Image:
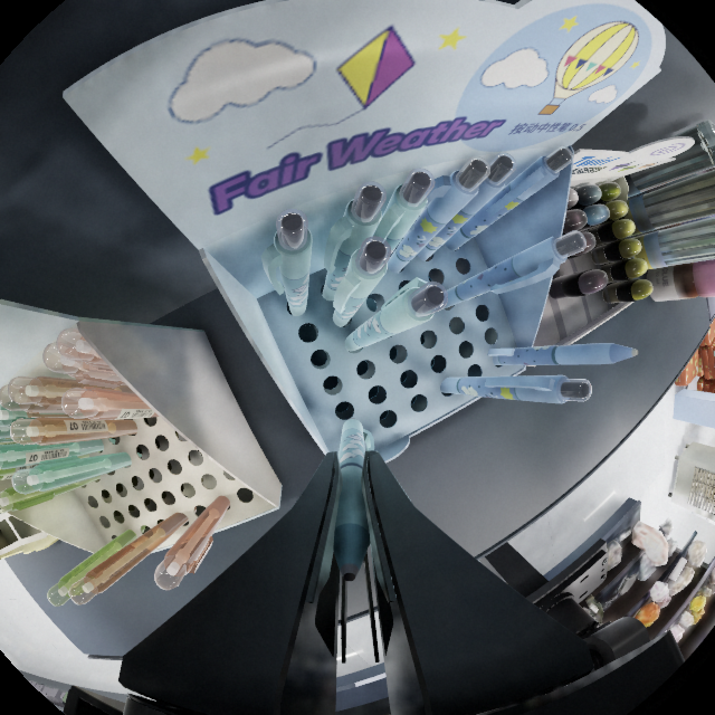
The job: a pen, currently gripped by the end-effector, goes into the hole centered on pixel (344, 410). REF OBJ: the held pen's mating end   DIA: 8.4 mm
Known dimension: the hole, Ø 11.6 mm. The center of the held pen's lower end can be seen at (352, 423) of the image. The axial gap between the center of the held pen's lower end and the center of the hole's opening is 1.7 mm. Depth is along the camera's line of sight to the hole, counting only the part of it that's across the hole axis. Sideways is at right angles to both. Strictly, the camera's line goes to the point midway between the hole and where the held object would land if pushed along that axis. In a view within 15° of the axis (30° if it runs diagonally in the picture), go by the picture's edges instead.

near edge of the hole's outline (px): (340, 402)
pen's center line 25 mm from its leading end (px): (352, 433)
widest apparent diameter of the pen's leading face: 14 px
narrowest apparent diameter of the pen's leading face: 13 px
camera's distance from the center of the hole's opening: 19.2 cm
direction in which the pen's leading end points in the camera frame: [-0.01, 0.00, 1.00]
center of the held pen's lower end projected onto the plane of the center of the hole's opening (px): (352, 423)
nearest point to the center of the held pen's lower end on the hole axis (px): (345, 411)
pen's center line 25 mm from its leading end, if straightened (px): (359, 436)

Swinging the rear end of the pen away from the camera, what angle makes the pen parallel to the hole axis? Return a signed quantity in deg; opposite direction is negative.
7

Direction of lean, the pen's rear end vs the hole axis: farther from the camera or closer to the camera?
closer

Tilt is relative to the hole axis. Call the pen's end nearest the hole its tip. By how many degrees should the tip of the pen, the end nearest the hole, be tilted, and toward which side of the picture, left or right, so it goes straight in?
6° to the left

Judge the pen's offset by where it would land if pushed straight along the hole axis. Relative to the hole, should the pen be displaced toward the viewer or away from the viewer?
Toward the viewer

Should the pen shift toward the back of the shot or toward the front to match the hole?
Toward the front
